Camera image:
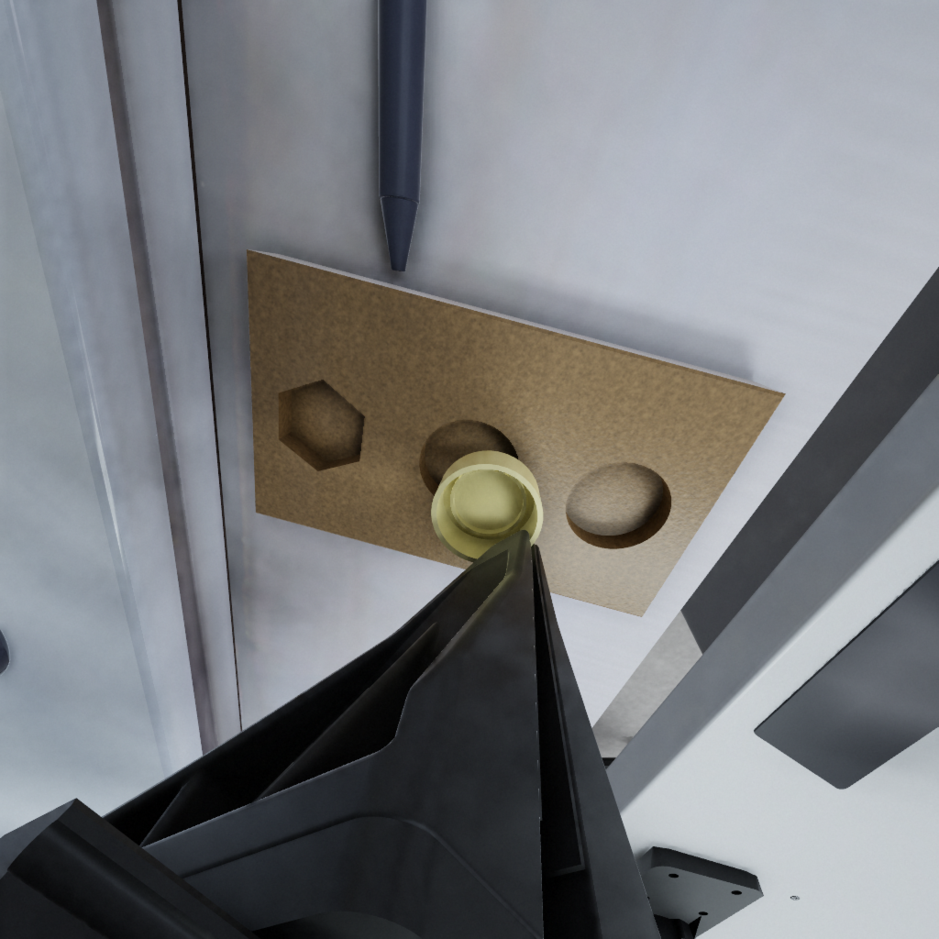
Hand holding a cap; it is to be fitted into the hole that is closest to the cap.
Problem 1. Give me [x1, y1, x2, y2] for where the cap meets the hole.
[350, 320, 600, 570]
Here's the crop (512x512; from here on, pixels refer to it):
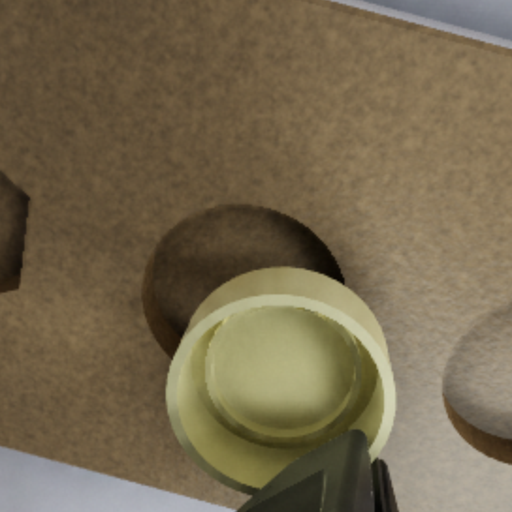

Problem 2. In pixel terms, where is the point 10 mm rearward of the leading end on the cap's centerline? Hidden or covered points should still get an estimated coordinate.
(280, 392)

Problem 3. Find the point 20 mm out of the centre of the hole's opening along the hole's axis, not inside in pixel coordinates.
(224, 366)

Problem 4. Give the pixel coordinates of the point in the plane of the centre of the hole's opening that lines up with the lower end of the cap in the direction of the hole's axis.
(288, 335)

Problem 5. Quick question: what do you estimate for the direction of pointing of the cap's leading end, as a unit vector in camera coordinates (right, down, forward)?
[0.10, -0.34, 0.94]

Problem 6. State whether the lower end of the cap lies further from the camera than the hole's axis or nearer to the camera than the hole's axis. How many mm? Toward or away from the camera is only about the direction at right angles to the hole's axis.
further, 4 mm

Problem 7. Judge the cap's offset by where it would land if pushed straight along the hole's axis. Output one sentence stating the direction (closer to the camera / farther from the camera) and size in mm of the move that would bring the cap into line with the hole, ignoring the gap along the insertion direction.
Move it 4 mm closer to the camera.

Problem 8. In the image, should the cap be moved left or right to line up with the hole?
Left

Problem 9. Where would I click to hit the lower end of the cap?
(283, 363)

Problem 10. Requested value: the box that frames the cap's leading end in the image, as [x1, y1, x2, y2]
[183, 265, 387, 452]

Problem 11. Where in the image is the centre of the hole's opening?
(242, 303)

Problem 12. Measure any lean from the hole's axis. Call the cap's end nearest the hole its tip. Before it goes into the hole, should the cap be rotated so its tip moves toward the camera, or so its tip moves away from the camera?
It should be rotated so its tip moves toward the camera.

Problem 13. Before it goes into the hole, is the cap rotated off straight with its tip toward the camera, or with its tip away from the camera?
It's rotated with its tip away from the camera.

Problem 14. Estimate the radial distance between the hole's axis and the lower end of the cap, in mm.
9 mm
